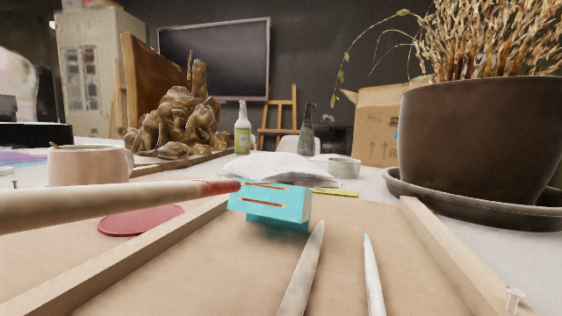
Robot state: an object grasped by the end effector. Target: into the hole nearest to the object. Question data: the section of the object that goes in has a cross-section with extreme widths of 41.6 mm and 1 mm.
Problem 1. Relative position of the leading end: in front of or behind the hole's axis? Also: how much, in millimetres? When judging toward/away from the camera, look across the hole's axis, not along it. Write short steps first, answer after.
Leading end at [253, 181], hole at [264, 185]
Gap along the axis ≈ 30.1 mm
Pushed straight in, it lands at [266, 185]
Its miss has a component of 2.0 px toward the viewer
Scale that way ≈ 0.93 px/mm
Offset = 2.0 / 0.93 = 2.2 mm
So: in front, 2.2 mm

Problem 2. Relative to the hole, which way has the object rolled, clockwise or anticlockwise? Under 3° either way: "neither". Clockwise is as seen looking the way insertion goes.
anticlockwise

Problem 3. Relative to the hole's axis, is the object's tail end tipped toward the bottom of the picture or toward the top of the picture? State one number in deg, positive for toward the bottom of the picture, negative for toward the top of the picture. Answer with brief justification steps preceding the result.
Leading end at [253, 181]
50 mm back along its center line: [221, 185]
If it were straight, that would be at [222, 173]
The difference has a component of 12.1 px toward the bottom of the picture
At about 1.57 px/mm, that's 12.1 / 1.57 = 7.7 mm
Its tail end leans asin(7.7 / 50) = 9° that way, so its leading end points toward the top of the picture
So: 9
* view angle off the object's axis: 25°
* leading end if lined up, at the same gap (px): [251, 182]
